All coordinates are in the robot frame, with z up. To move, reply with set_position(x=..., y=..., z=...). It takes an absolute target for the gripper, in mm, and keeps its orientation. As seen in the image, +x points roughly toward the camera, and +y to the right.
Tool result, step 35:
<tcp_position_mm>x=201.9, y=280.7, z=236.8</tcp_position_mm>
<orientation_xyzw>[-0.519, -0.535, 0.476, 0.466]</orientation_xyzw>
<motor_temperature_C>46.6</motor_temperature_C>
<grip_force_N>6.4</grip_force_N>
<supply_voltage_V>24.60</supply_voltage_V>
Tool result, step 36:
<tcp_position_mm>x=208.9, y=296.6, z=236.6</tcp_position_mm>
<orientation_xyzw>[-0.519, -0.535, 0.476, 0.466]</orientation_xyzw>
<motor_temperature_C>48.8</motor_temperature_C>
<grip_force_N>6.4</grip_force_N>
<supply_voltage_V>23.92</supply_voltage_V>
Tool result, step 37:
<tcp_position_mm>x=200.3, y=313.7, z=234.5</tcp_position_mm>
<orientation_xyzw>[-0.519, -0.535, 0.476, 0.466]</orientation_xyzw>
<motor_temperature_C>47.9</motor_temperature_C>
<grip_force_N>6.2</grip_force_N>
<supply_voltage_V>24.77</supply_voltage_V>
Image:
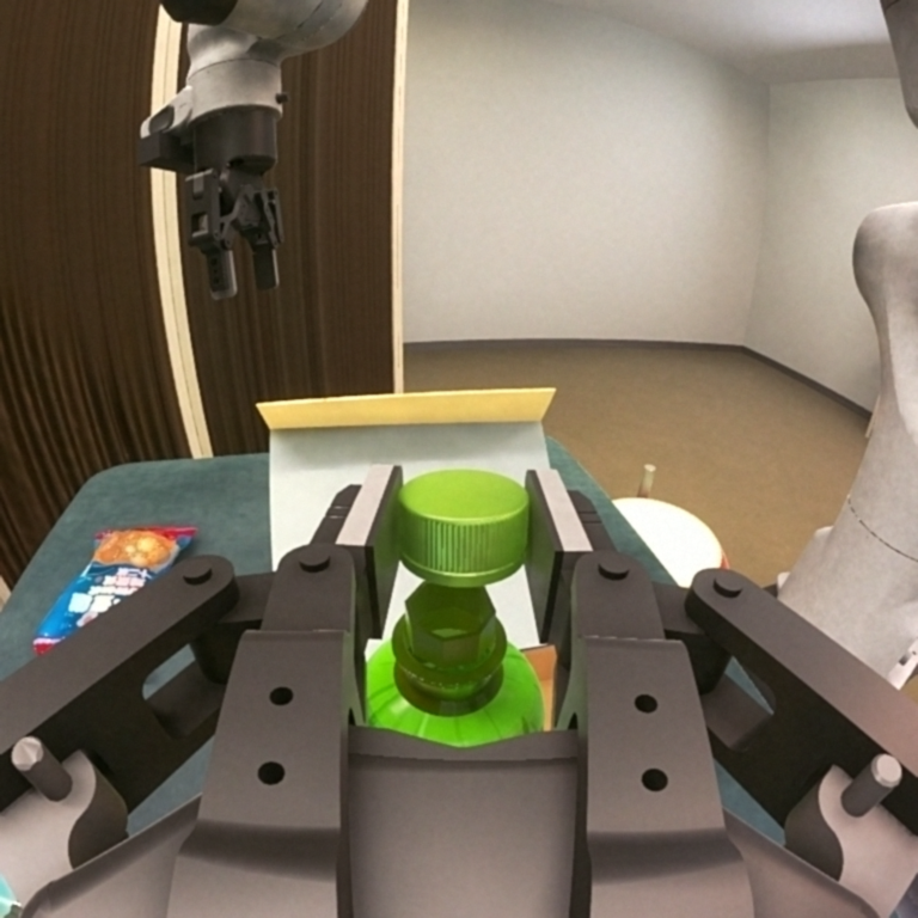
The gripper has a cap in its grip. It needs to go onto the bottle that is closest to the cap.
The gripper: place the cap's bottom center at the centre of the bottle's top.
set_position(x=198.8, y=311.0, z=213.3)
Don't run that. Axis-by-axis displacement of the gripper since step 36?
x=-8.6, y=17.1, z=-2.1
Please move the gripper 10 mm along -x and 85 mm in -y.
set_position(x=190.3, y=228.7, z=234.5)
